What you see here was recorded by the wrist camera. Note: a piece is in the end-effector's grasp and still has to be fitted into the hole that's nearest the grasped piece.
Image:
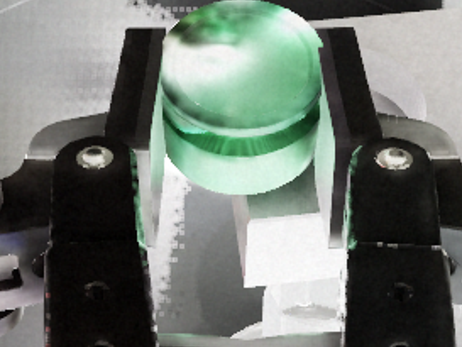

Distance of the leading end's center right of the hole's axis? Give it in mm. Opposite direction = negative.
-20.3

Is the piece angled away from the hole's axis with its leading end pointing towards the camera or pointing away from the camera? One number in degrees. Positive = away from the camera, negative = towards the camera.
3

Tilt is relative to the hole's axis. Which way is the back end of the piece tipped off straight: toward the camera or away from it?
The back end is tipped toward the camera.

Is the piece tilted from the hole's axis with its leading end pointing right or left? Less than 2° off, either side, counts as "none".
none

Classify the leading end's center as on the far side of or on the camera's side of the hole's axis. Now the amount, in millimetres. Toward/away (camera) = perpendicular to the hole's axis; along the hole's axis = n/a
12.5 mm to the camera's side

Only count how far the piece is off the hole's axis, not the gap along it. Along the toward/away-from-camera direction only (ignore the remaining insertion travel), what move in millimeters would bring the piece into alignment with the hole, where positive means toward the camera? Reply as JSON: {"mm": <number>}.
{"mm": -12.5}
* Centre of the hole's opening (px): [348, 102]
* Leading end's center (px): [240, 126]
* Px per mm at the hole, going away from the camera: 3.8
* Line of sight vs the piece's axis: 36°
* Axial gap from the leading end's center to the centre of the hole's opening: 4.5 mm
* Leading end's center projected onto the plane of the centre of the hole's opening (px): [240, 141]
